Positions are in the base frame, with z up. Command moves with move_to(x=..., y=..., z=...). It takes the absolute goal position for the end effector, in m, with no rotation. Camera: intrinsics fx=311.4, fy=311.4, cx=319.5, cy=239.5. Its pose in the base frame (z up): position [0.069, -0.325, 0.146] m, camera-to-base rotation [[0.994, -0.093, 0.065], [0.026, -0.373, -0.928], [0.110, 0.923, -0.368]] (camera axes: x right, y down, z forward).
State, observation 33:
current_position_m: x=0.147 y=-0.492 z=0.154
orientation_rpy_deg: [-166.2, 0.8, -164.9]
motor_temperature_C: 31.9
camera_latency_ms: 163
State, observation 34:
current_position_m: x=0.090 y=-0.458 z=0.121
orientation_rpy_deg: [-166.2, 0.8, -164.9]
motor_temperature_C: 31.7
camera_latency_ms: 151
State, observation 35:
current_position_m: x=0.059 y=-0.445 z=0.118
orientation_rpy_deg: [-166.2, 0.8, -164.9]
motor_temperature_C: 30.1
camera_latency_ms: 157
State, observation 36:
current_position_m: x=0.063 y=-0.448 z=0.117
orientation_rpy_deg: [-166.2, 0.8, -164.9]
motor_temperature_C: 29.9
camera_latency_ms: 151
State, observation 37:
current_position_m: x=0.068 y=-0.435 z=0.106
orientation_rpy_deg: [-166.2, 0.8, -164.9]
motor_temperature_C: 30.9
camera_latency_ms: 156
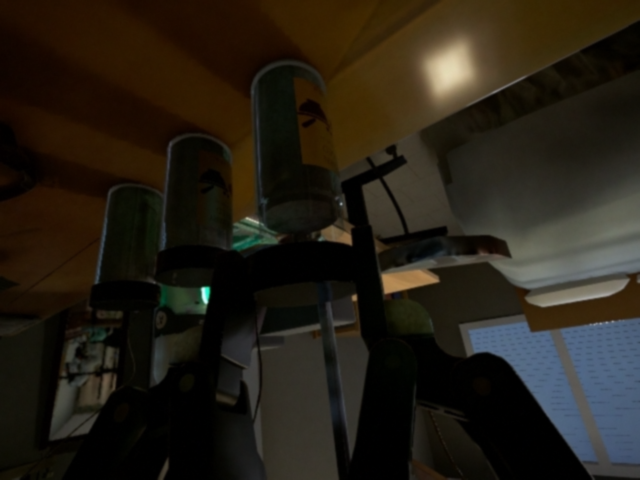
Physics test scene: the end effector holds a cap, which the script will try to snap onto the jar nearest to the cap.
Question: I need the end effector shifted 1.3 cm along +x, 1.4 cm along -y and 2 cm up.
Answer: move_to(x=0.081, y=-0.449, z=0.126)
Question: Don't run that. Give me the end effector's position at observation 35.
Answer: x=0.059 y=-0.445 z=0.118
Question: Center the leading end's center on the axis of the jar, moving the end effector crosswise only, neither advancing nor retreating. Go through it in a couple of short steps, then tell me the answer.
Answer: Now at x=0.068 y=-0.435 z=0.106
Move by x=0.002 y=-0.021 z=0.000
x: 0.068 + 0.002 = 0.070
y: -0.435 - 0.021 = -0.456
z: 0.106 + 0.000 = 0.106
Final answer: move_to(x=0.070, y=-0.456, z=0.106)
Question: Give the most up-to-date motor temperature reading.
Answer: 30.9 C
